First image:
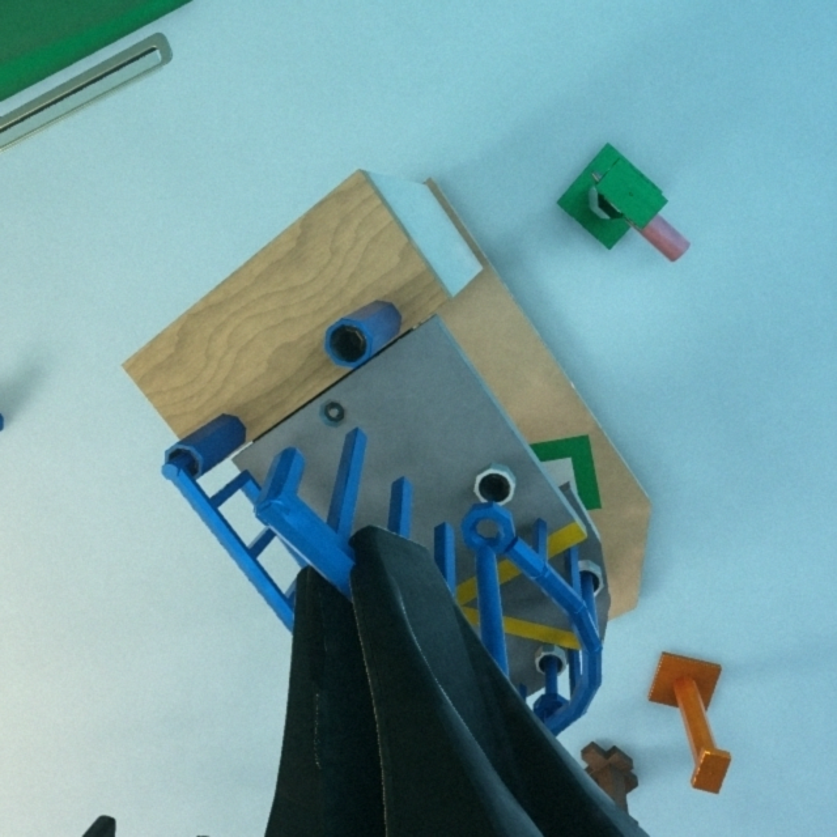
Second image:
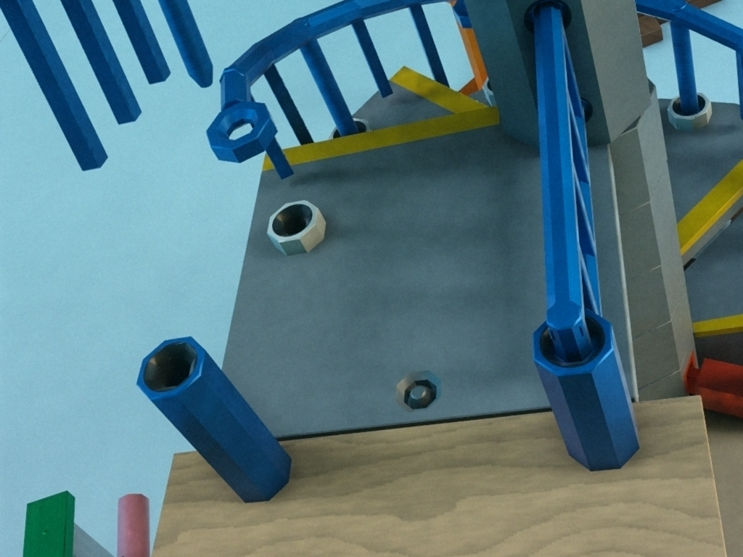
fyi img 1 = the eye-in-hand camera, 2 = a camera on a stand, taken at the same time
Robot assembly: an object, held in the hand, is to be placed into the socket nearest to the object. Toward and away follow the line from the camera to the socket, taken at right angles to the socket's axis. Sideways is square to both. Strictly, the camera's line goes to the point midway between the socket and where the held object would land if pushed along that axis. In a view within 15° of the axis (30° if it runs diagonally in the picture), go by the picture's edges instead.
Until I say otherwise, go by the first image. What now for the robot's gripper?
Tilt the object's rear end 10 deg left and 12 deg towards the camera, pivoting on its leading end. Move the object 1.7 mm away from the camera. Then push it straight in.
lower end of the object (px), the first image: (484, 547)
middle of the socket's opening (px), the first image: (486, 532)
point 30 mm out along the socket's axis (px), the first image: (478, 581)
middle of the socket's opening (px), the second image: (237, 124)
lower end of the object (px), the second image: (207, 85)
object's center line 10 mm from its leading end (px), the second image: (190, 45)
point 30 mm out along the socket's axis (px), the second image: (180, 24)
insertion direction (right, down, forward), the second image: [0.32, 0.61, 0.72]
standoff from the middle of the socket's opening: 13.7 mm
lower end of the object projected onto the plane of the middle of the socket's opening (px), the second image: (232, 128)
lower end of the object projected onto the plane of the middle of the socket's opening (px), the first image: (487, 527)
